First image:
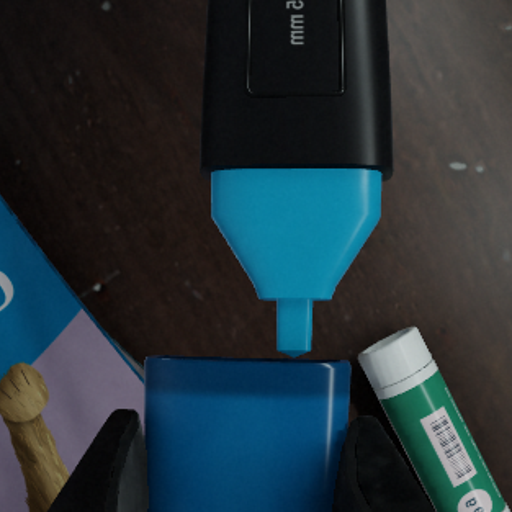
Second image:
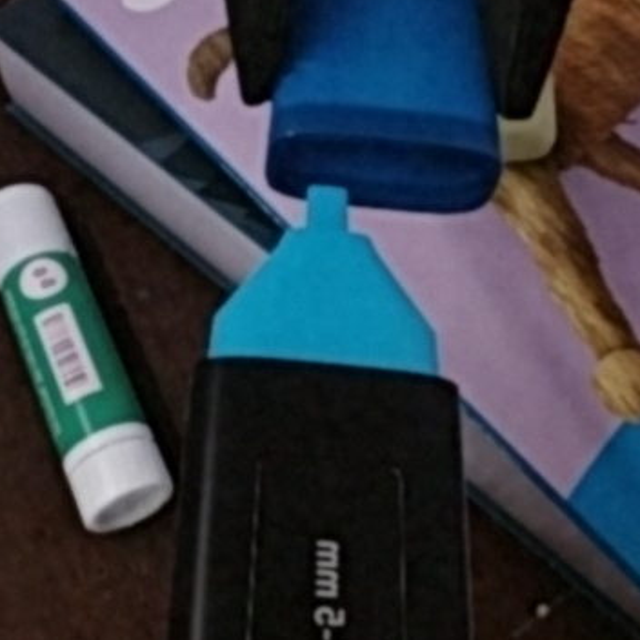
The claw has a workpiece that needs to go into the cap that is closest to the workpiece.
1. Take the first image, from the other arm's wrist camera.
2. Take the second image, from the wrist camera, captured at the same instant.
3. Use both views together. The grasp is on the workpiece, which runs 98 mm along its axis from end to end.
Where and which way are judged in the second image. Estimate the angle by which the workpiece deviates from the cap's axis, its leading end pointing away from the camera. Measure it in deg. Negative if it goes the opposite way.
-1

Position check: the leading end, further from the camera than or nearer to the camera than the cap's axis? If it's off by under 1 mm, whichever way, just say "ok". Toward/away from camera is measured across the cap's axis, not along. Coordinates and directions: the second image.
Further

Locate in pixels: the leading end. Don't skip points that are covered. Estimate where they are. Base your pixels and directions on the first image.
(293, 357)

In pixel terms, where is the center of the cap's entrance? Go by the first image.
(248, 359)

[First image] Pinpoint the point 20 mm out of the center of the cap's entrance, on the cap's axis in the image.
(252, 212)

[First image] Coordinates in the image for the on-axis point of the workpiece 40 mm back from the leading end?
(297, 77)

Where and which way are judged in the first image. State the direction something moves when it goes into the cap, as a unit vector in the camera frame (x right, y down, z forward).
[-0.03, 0.96, -0.27]

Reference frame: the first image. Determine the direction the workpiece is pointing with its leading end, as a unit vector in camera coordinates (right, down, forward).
[-0.03, 0.96, -0.28]

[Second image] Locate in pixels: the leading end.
(327, 186)

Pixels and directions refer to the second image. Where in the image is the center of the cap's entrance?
(382, 175)

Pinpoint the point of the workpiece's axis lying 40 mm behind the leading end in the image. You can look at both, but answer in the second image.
(319, 537)

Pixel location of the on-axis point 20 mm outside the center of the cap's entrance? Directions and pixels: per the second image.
(384, 332)

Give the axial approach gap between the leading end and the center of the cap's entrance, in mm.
0.3 mm

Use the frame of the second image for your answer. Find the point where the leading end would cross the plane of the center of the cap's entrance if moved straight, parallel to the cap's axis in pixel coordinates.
(327, 184)

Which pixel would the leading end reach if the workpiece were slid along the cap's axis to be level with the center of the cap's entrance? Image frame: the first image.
(293, 360)
